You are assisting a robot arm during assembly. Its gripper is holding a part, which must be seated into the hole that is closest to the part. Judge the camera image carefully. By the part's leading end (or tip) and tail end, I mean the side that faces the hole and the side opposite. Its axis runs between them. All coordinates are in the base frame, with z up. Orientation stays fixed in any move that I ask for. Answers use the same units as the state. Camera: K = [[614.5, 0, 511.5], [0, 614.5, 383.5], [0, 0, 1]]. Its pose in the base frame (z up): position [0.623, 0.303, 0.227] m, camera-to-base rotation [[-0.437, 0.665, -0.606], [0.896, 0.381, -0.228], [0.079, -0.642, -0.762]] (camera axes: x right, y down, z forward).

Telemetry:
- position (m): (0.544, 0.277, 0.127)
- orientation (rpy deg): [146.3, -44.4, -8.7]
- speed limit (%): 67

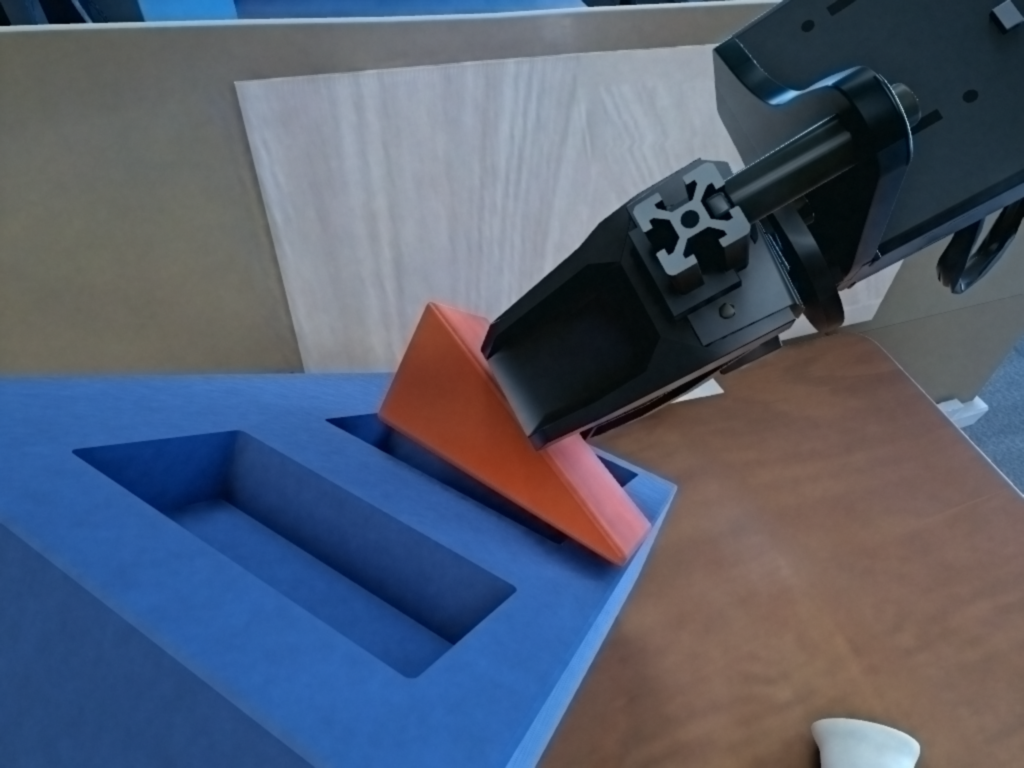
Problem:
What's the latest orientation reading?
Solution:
[146.3, -44.4, -8.7]

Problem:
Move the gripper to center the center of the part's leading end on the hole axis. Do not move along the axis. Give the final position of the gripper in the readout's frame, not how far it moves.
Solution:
(0.540, 0.264, 0.123)

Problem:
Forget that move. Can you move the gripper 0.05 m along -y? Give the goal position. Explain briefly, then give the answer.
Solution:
Now at (0.544, 0.277, 0.127)
Move by (0.000, -0.050, 0.000)
x: 0.544 + 0.000 = 0.544
y: 0.277 - 0.050 = 0.227
z: 0.127 + 0.000 = 0.127
Answer: (0.544, 0.227, 0.127)
